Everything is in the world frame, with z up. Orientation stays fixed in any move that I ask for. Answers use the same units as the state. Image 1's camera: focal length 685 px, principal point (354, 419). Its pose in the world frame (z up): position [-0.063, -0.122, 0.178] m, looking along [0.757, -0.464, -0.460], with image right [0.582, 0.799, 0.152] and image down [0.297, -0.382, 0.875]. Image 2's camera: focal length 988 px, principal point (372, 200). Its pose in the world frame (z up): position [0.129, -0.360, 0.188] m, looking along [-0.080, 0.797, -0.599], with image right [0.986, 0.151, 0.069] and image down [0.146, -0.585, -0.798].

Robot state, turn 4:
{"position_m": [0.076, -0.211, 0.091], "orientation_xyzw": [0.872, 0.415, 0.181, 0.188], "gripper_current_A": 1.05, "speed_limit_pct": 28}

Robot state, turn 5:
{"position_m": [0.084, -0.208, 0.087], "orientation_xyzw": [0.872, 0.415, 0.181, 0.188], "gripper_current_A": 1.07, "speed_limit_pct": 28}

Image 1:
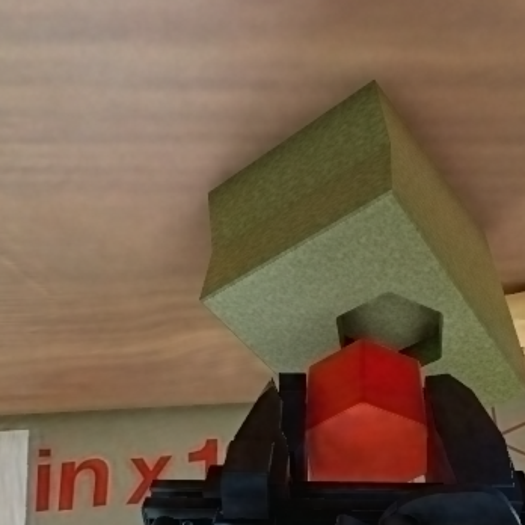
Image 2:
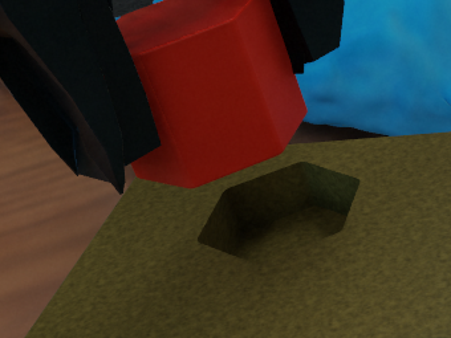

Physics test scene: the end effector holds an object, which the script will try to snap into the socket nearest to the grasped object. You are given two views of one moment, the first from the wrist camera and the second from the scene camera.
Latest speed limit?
28%

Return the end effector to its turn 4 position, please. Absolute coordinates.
[0.076, -0.211, 0.091]
